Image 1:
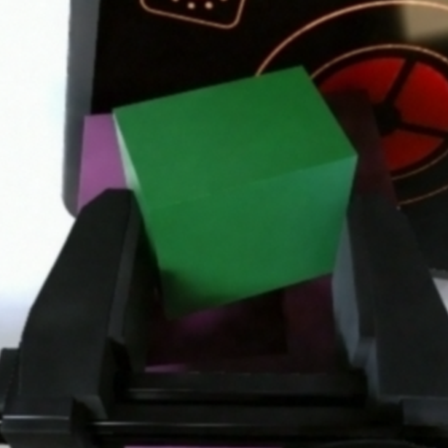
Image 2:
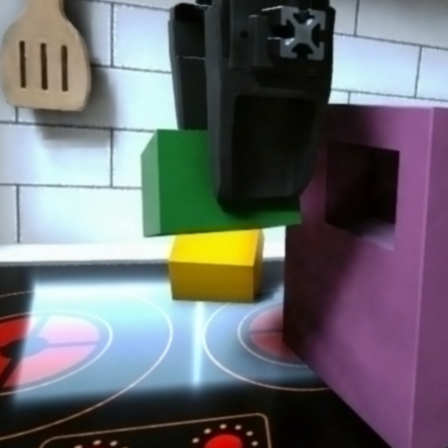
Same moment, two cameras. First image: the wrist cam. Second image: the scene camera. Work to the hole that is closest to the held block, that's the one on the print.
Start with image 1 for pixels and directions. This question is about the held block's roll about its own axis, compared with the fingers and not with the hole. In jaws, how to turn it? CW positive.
+21°

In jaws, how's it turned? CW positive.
-21°

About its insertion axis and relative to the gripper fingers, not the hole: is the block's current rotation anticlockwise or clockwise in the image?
anticlockwise

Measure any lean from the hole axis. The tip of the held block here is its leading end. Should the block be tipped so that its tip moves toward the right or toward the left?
Its tip should move toward the right.

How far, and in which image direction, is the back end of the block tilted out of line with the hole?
4° to the right

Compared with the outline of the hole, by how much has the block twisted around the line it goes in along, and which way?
Anticlockwise, 15°.

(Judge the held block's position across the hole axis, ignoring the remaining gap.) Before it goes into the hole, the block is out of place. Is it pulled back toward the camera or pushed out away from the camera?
Pulled back

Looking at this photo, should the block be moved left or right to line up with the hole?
It should be moved left.

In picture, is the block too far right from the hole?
Yes
